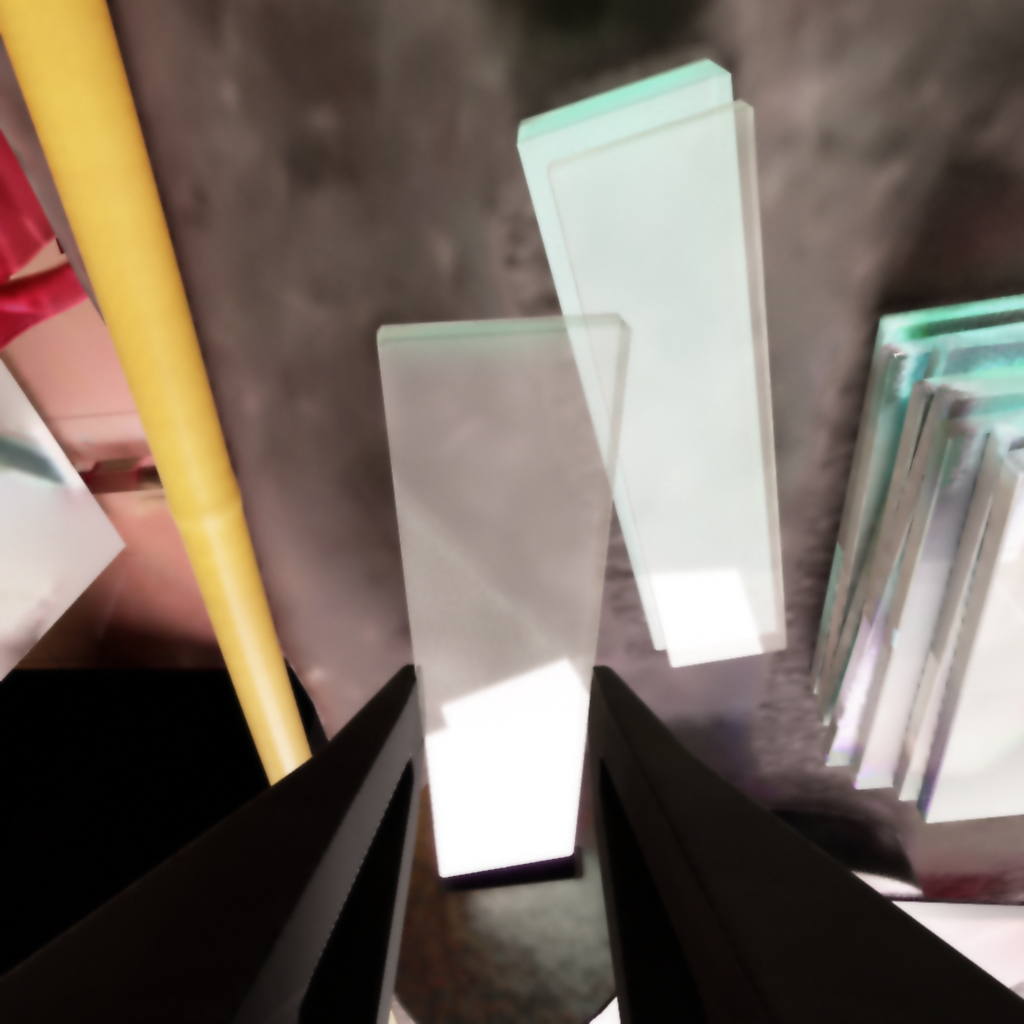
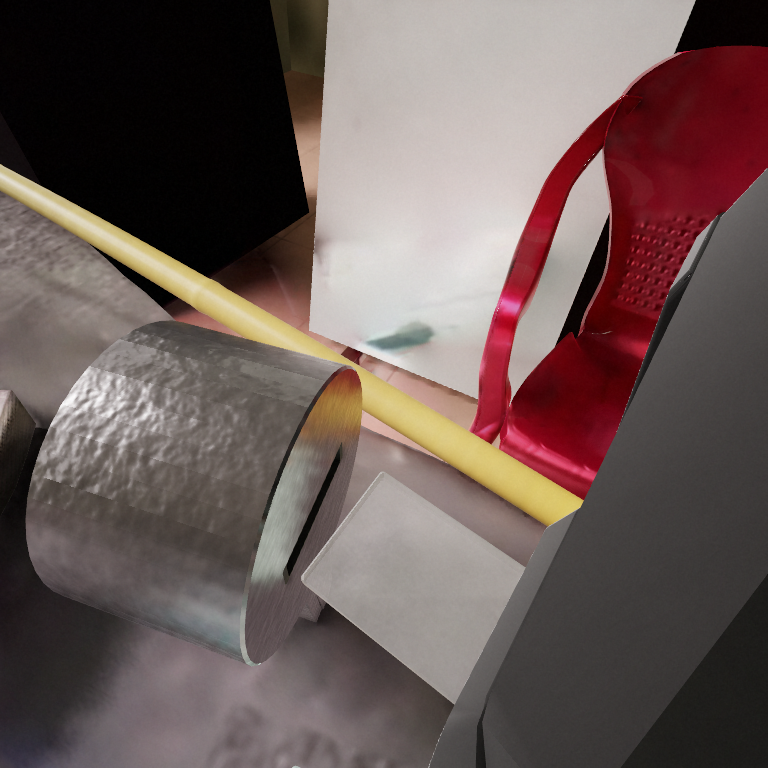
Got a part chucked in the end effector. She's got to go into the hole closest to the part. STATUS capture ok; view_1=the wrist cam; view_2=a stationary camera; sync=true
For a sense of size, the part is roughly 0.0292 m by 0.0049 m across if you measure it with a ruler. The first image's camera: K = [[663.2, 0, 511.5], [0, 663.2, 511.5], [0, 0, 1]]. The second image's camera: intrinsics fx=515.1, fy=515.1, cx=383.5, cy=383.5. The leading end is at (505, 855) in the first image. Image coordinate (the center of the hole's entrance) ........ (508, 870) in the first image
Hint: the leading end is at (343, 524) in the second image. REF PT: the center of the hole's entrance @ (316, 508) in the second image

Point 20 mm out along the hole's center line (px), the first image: (479, 831)
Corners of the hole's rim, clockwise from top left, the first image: (445, 863), (573, 847), (575, 877), (443, 892)
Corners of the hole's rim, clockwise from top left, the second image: (339, 447), (340, 461), (289, 577), (286, 565)
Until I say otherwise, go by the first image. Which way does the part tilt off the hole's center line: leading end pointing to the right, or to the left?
Left
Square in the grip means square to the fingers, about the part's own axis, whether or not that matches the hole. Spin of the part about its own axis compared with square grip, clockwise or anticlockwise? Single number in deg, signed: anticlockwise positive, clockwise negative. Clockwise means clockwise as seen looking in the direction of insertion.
9.9
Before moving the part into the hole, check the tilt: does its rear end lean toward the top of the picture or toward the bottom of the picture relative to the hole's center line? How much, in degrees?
Up, 5.0°
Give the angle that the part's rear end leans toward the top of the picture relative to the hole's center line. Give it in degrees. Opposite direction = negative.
5.0
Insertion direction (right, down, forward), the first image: [0.29, 0.73, 0.62]
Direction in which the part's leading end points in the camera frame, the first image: [-0.01, 0.82, 0.58]
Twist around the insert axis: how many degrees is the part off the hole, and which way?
11.0°, counterclockwise
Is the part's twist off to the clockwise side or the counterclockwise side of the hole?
counterclockwise
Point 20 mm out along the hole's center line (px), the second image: (401, 534)
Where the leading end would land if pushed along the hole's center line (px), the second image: (313, 514)
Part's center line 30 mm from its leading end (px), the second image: (459, 609)
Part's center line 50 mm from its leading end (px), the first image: (505, 705)
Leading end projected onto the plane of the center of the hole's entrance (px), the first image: (515, 868)
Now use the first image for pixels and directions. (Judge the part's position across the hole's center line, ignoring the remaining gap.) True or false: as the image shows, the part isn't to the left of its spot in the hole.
True
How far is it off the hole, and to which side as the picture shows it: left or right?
1.6 mm to the right
